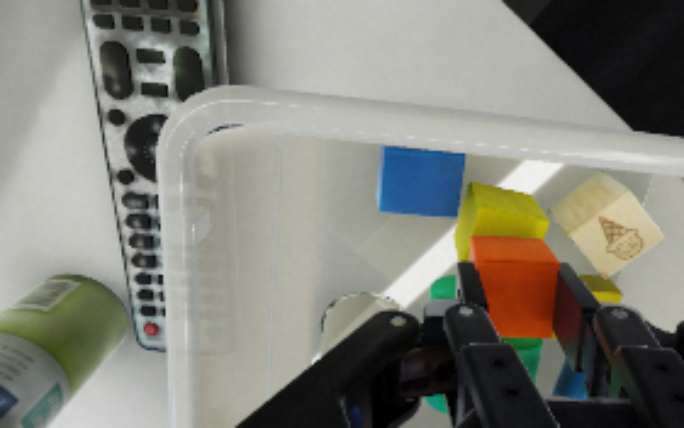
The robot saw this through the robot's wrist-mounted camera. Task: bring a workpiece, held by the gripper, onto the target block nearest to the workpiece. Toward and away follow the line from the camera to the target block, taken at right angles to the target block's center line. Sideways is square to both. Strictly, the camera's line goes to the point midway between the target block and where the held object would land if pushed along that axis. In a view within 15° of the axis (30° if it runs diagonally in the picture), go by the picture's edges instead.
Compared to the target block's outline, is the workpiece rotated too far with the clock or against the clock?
against
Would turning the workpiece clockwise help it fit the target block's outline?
Yes.
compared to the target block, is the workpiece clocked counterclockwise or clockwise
counterclockwise
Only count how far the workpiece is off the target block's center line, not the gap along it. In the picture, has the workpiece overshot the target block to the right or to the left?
It has overshot to the left.
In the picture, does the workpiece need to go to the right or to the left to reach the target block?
It needs to go to the right.
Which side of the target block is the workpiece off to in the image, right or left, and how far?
Left, 4.9 mm
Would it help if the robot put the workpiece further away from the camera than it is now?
No
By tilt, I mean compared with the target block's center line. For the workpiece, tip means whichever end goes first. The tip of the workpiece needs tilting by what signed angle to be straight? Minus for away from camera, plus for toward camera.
+7°
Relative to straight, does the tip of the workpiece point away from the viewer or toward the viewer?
away
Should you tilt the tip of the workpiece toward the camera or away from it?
toward
